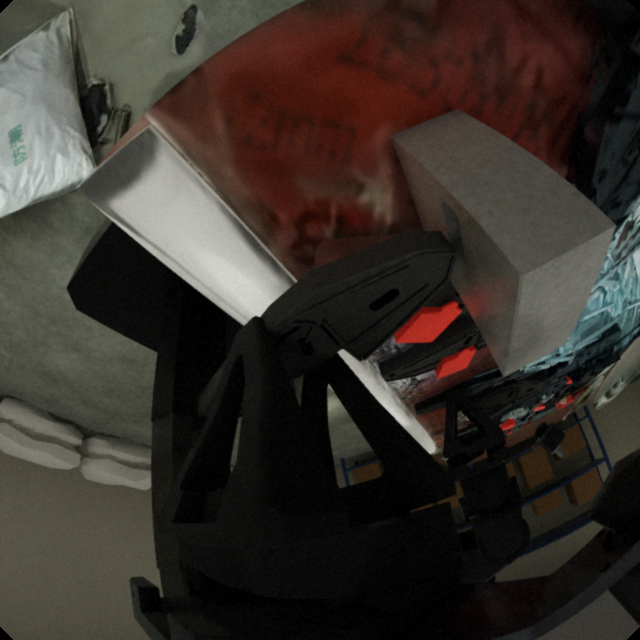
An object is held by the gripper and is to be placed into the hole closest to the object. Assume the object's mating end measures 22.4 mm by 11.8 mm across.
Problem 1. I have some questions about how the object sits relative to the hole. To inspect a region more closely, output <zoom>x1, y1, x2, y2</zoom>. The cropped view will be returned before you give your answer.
<zoom>190, 110, 510, 430</zoom>
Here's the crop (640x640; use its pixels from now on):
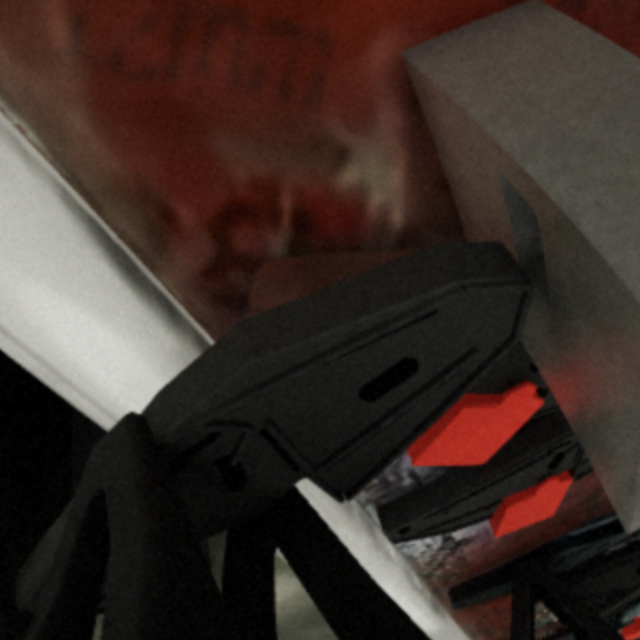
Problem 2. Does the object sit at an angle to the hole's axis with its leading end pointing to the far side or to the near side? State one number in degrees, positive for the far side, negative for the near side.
-10
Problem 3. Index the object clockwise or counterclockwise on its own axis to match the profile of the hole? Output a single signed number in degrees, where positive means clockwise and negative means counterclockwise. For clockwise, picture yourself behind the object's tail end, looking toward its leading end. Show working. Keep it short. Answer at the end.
Across its leading end, its midline runs from (503, 243) to (536, 285)
Matched to the hole, that would run from (502, 242) to (536, 286)
So it's rolled about 2° counterclockwise
Answer: 2
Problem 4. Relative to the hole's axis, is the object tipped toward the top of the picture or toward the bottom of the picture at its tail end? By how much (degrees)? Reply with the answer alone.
down, 11°
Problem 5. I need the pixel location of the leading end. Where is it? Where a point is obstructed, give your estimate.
(519, 263)
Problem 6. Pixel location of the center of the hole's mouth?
(526, 241)
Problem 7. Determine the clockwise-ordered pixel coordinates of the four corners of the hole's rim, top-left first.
(496, 167), (536, 211), (551, 310), (519, 264)
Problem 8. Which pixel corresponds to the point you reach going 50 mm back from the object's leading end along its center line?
(292, 427)
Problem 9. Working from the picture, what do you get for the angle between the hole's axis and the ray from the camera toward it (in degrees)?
75°
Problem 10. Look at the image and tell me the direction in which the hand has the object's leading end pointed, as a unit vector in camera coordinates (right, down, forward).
[0.72, -0.54, -0.44]
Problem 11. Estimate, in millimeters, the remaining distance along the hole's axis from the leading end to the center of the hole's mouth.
2.9 mm
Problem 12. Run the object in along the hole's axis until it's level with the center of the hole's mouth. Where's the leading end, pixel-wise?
(534, 256)
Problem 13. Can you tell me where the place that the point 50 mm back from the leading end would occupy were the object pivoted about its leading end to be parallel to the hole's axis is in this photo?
(251, 392)
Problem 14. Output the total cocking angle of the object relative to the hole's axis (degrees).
15°
